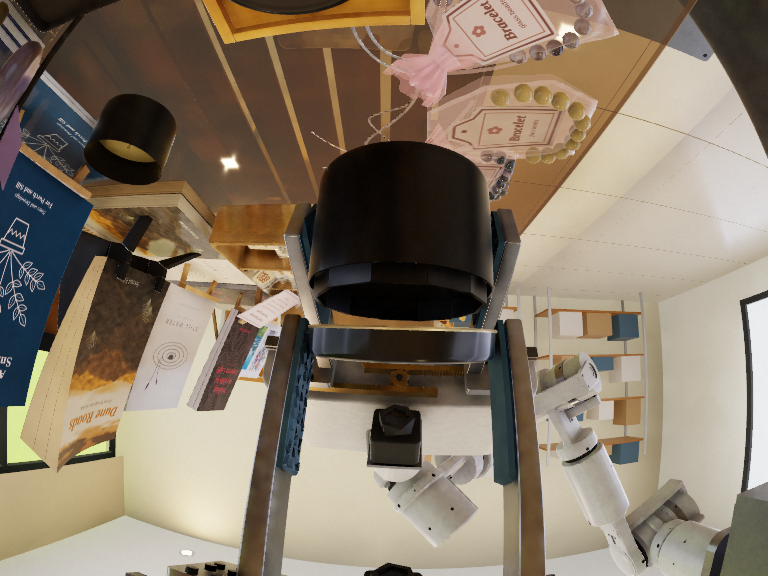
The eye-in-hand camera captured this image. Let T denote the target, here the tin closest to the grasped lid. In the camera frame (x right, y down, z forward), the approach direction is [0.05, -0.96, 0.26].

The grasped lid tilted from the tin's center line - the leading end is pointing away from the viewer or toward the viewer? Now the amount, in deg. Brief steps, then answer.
If it were straight, the grasped lid would be seen about 81° from end-on
It's seen about 89° from end-on
Its back end leans 89 - 81 = 8° away from the viewer, so its leading end points toward the viewer
Answer: toward, 8°
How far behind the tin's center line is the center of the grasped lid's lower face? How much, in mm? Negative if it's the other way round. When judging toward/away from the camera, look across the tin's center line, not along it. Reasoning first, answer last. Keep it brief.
Leading end at x=402, y=329, tin at x=399, y=305
Gap along the axis ≈ 6.8 mm
Pushed straight on, it lands at x=403, y=310
Its miss has a component of 4.5 px away from the viewer
Scale that way ≈ 0.6 px/mm
Offset = 4.5 / 0.6 = 7.5 mm
Answer: 7.5
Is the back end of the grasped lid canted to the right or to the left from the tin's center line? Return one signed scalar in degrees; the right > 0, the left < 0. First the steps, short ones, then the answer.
Leading end at x=402, y=329
10 mm back along its center line: x=401, y=356
If it were straight, that would be at x=401, y=356
The difference has a component of 0.5 px to the right
At about 2.81 px/mm, that's 0.5 / 2.81 = 0.2 mm
Its back end leans asin(0.2 / 10) = 1° that way, so its leading end points to the left
Answer: 1
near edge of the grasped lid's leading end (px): x=403, y=326
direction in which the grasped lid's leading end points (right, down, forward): [0.03, -0.99, 0.13]
